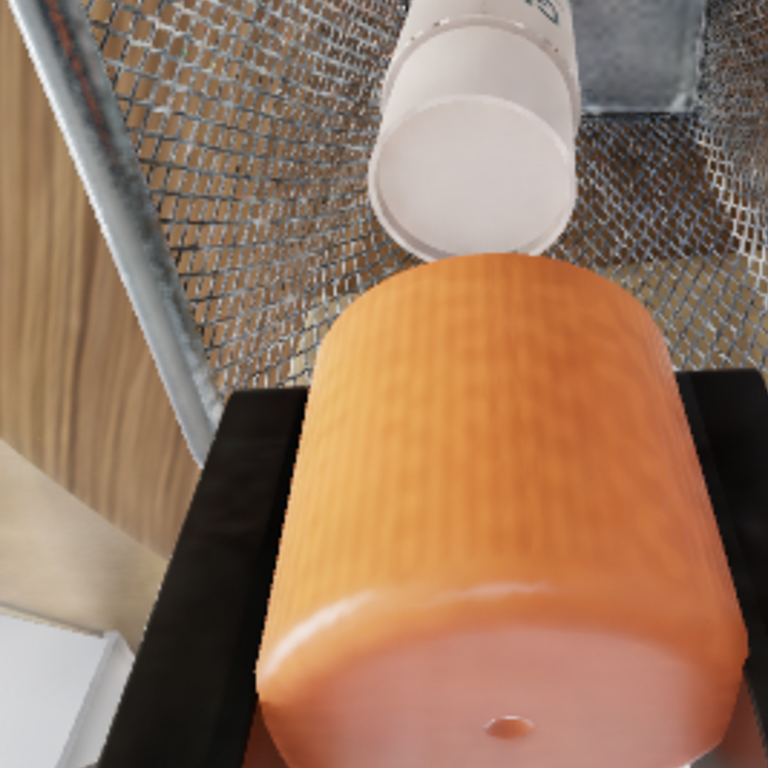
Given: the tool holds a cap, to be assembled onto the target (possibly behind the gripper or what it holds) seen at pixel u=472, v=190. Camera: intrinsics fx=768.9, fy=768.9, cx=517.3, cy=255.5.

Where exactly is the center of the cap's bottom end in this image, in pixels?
(494, 390)
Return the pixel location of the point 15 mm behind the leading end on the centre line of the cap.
(501, 567)
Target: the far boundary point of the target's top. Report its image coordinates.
(466, 272)
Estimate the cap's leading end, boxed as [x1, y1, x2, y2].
[314, 250, 668, 495]
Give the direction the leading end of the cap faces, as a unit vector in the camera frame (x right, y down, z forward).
[-0.06, -0.61, 0.79]
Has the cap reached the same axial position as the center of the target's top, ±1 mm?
no
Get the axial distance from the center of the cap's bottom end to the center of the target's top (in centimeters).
3.28
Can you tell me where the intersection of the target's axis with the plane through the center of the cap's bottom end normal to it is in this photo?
(447, 407)
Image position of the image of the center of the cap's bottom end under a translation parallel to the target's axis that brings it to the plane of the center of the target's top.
(504, 175)
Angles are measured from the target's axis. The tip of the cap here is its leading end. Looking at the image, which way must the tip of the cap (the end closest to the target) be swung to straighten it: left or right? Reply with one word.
right
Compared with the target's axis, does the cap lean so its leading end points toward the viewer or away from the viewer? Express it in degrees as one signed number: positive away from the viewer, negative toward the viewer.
-1
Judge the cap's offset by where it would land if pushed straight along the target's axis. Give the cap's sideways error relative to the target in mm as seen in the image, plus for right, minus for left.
+3.6 mm
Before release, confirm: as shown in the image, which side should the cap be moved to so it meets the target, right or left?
Left
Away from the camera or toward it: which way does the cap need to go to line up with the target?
away
